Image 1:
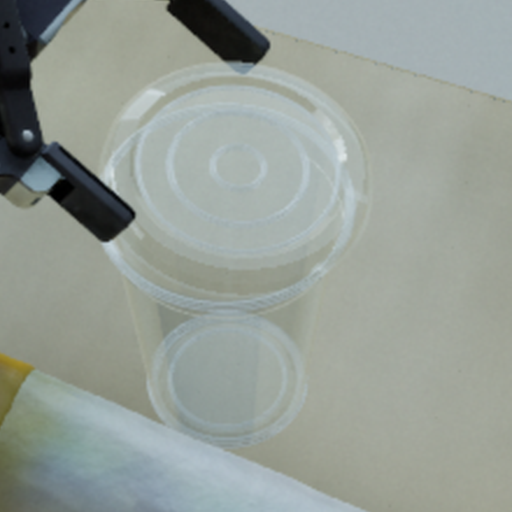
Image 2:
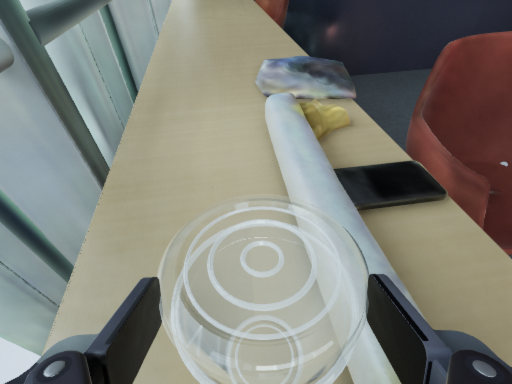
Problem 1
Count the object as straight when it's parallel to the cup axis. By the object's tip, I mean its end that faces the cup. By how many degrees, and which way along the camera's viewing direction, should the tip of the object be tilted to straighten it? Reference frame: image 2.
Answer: 6° away from the camera

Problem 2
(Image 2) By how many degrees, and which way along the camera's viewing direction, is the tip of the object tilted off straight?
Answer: 6° toward the camera

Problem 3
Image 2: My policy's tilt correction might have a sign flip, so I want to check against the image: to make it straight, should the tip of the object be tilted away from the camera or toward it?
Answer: The tip should be tilted away from the camera.

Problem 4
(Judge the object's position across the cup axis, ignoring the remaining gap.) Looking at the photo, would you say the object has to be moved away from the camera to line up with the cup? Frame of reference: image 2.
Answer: No

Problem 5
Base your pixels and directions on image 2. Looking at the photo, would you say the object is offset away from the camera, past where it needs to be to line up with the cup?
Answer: Yes

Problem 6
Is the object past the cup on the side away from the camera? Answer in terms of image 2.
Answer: Yes

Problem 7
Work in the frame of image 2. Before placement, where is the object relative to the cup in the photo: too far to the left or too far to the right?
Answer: It's too far to the left.

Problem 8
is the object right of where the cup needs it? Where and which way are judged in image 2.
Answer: no

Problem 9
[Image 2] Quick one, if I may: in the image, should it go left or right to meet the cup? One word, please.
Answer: right
